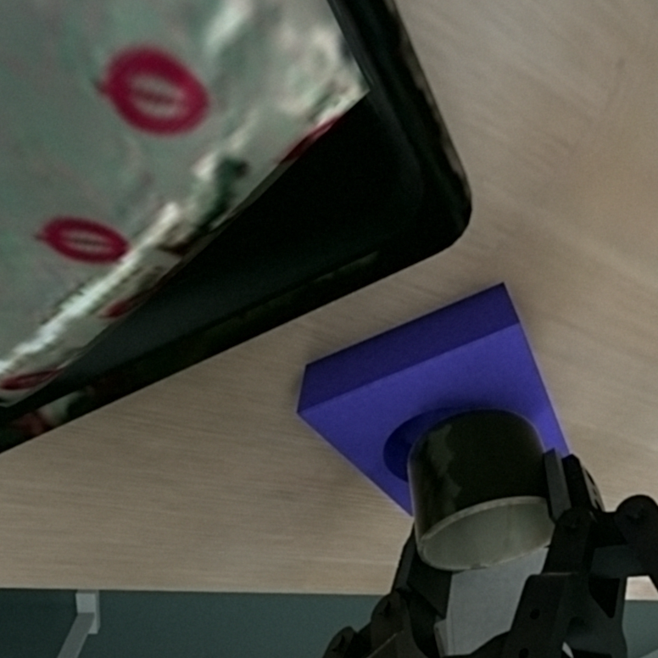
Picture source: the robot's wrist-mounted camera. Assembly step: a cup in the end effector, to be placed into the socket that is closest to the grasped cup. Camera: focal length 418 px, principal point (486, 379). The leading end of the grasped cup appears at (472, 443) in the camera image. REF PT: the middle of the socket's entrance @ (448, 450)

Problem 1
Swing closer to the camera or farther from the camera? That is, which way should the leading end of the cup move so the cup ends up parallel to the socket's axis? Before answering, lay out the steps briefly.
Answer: If it were straight, the cup would be seen about 53° from end-on
It's seen about 56° from end-on
Its tail end leans 56 - 53 = 3° farther from the camera, so its leading end points closer to the camera
=> farther
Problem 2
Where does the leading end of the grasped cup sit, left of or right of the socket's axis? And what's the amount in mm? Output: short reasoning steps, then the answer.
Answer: Leading end at (472, 443), socket at (448, 450)
Gap along the axis ≈ 9.7 mm
Pushed straight in, it lands at (469, 426)
Its miss has a component of 24.2 px right
Scale that way ≈ 2.14 px/mm
Offset = 24.2 / 2.14 = 11.3 mm
=> right, 11.3 mm
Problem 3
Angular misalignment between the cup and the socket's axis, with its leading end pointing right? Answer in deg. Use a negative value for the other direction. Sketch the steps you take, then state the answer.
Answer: Leading end at (472, 443)
30 mm back along its center line: (486, 505)
If it were straight, that would be at (484, 504)
The difference has a component of 2.1 px right
At about 2.55 px/mm, that's 2.1 / 2.55 = 0.8 mm
Its tail end leans asin(0.8 / 30) = 2° that way, so its leading end points left
=> -2
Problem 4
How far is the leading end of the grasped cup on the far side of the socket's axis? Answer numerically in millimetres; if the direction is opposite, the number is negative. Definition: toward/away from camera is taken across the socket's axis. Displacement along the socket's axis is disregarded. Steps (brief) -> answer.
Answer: Leading end at (472, 443), socket at (448, 450)
Gap along the axis ≈ 9.7 mm
Pushed straight in, it lands at (469, 426)
Its miss has a component of 19.6 px closer to the camera
Scale that way ≈ 1.33 px/mm
Offset = 19.6 / 1.33 = 14.7 mm
=> -14.7
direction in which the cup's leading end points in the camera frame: [-0.21, -0.71, 0.67]
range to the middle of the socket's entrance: 20.5 cm
